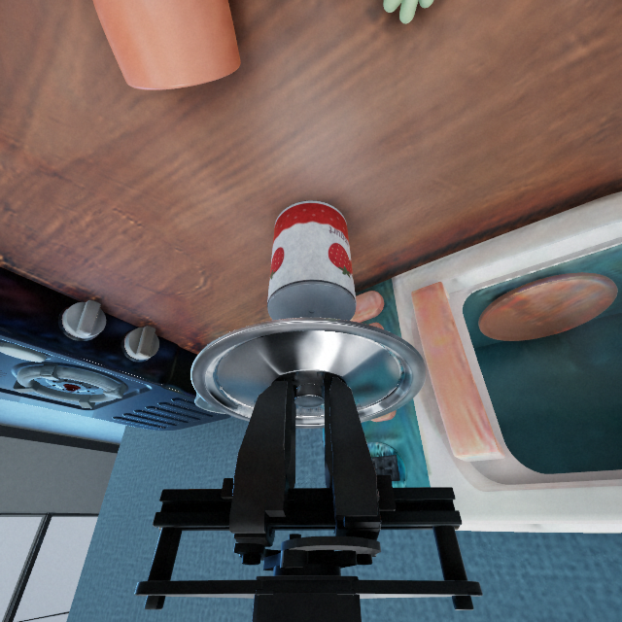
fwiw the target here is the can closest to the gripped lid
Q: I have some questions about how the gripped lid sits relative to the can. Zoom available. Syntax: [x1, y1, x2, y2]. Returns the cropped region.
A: [170, 210, 440, 480]
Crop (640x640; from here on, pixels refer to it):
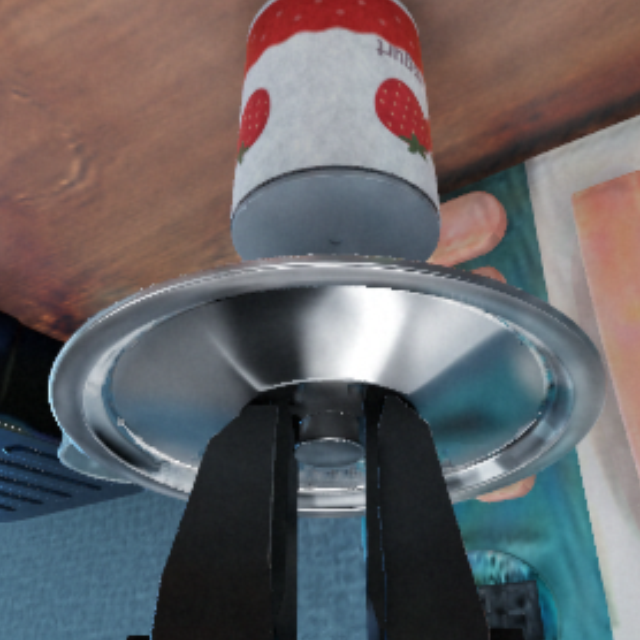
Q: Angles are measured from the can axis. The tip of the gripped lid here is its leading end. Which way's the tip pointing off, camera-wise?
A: Away from the camera.
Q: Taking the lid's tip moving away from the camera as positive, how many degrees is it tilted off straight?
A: 6°
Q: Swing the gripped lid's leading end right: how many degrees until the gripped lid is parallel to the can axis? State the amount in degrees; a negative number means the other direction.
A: 0
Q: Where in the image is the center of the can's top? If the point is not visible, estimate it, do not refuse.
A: [336, 241]
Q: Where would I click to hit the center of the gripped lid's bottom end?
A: [329, 406]
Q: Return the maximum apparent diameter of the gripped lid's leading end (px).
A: 463 px
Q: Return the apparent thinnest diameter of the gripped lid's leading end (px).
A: 219 px
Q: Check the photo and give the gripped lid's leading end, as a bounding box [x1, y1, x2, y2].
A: [97, 270, 560, 490]
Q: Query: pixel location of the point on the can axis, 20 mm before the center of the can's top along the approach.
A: [337, 325]
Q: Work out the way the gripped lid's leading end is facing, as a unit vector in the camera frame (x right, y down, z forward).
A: [-0.01, -0.77, 0.63]
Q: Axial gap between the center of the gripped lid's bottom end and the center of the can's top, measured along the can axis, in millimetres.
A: 36.4 mm
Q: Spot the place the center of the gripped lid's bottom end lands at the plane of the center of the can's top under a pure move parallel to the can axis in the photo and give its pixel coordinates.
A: [328, 243]
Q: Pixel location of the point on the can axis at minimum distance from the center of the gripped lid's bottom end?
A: [338, 404]
